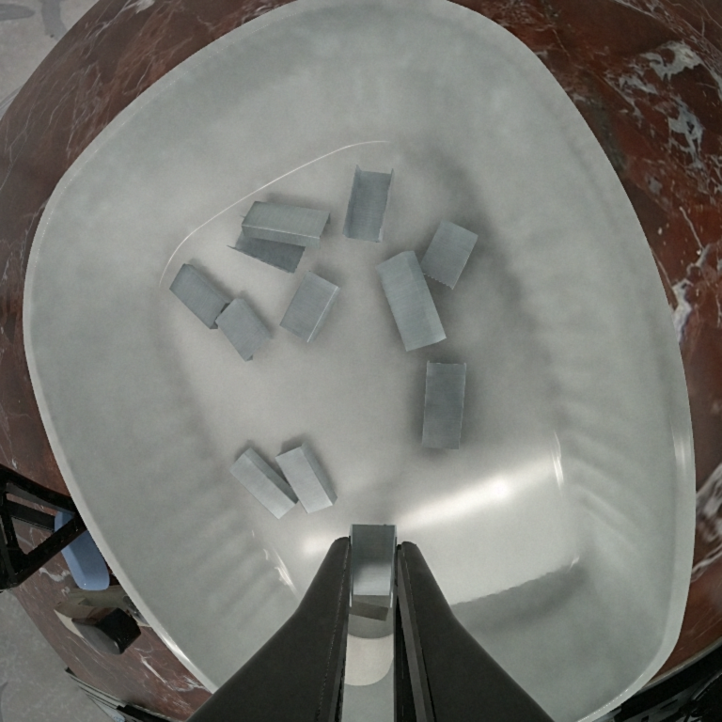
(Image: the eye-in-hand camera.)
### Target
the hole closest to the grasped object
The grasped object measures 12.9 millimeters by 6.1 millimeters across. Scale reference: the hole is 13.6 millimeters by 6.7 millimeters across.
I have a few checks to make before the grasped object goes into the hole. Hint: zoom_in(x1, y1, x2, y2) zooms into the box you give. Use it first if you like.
zoom_in(280, 530, 430, 680)
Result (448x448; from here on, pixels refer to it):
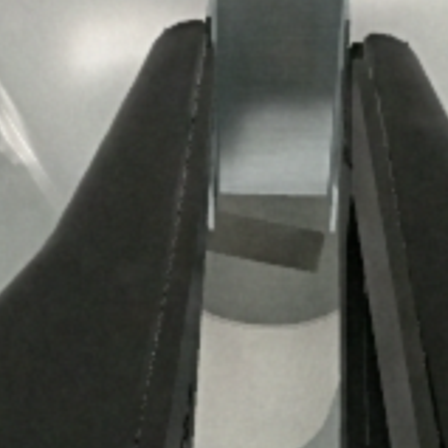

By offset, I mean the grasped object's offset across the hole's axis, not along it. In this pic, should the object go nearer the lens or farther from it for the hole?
Farther

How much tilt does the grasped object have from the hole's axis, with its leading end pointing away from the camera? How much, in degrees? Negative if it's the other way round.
1

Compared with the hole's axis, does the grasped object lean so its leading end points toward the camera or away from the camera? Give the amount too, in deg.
1 degree away
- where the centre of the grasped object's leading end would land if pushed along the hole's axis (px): (263,253)

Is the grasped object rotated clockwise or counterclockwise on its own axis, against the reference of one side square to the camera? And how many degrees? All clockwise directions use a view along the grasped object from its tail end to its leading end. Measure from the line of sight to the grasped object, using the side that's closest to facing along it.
0 degrees
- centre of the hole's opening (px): (261,240)
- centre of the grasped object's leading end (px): (272,210)
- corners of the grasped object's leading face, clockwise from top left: (213,189), (333,192), (334,231), (208,228)
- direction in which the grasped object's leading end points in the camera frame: [-0.01, 0.99, 0.15]
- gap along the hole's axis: 0.8 cm
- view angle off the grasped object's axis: 43 degrees

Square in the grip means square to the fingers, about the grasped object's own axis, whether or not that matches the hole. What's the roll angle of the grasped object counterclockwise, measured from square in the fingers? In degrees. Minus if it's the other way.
-1

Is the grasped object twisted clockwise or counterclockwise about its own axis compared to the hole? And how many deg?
9 degrees counterclockwise

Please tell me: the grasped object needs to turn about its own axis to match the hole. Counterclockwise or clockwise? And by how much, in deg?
9 degrees clockwise
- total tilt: 6 degrees
